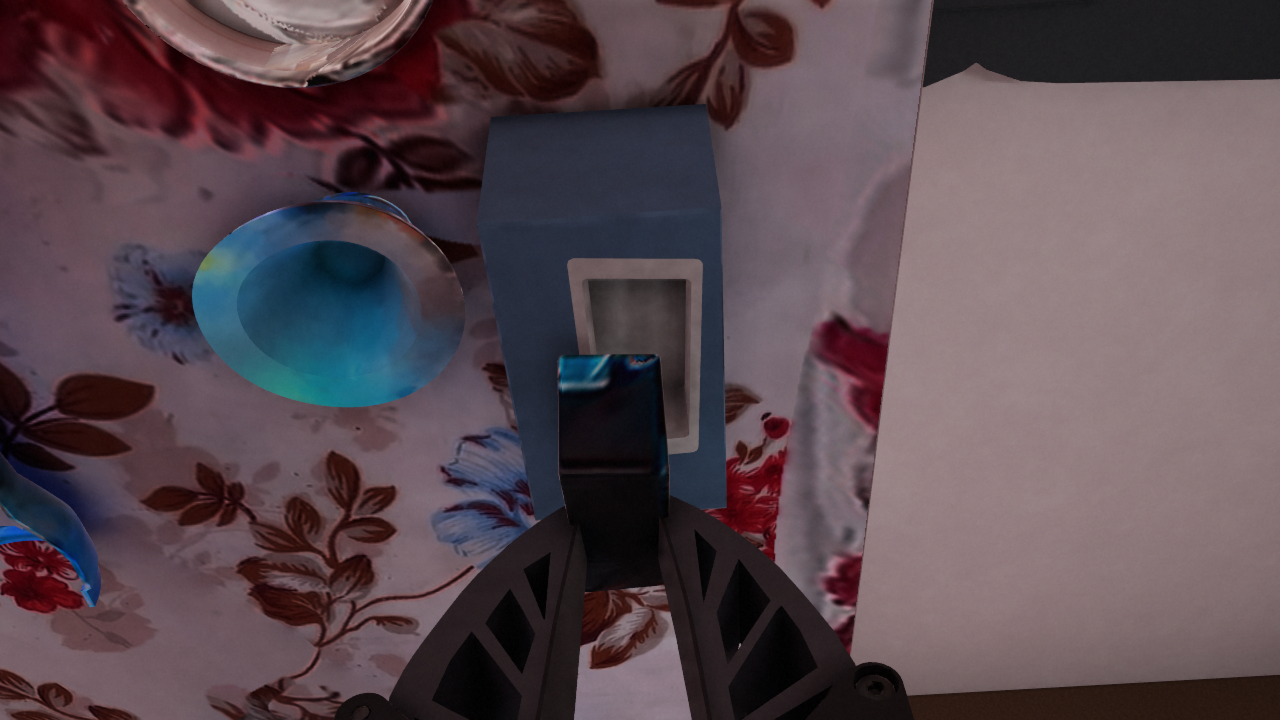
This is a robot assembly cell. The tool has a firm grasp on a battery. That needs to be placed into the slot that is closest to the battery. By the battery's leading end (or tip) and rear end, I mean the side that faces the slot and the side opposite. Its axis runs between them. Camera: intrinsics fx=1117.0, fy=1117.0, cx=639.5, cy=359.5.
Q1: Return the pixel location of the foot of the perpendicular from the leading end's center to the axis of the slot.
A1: x=645, y=410
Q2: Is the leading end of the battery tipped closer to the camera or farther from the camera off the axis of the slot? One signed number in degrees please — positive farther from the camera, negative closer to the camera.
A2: -9
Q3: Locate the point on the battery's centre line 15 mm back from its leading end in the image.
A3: x=620, y=484
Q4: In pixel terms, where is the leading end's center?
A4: x=617, y=418
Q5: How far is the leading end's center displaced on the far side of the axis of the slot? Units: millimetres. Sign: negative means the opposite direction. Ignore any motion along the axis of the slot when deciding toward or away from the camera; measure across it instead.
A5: 2.0
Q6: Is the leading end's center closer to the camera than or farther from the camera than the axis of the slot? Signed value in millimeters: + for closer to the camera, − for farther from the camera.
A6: -2.0
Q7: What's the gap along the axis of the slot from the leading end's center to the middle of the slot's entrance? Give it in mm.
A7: 13.2 mm
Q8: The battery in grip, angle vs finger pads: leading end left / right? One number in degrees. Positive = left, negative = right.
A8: 0
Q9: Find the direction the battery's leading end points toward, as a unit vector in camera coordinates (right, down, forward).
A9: [-0.05, -0.78, 0.62]
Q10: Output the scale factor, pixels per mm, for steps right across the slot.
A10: 4.9
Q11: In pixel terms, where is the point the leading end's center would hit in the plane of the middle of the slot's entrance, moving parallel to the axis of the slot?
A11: x=616, y=372
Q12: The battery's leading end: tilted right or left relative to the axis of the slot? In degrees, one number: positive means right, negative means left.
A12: -1
